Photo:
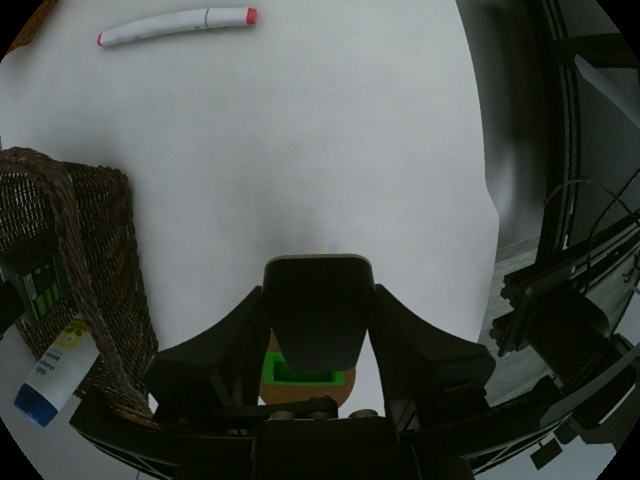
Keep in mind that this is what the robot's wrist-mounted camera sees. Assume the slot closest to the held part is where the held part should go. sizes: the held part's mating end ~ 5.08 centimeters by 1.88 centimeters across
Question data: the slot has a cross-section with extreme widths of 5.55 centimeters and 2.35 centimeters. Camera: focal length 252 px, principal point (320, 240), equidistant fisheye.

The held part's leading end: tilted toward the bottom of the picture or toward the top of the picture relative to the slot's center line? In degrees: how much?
down, 5°
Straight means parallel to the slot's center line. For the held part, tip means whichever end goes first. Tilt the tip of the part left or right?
Left
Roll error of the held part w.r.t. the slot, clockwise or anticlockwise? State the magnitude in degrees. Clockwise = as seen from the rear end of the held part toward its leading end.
clockwise, 1°
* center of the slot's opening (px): (304, 369)
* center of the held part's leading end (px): (321, 361)
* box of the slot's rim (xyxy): [271, 355, 336, 381]
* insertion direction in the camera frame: [-0.11, 0.67, 0.73]
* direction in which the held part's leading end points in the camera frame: [0.02, 0.74, 0.67]
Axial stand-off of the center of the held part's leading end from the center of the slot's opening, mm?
Can't tell exactly when looking along the axis: roughly 16 to 40 mm. A side view would settle it.
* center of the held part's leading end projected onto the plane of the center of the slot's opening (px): (317, 369)
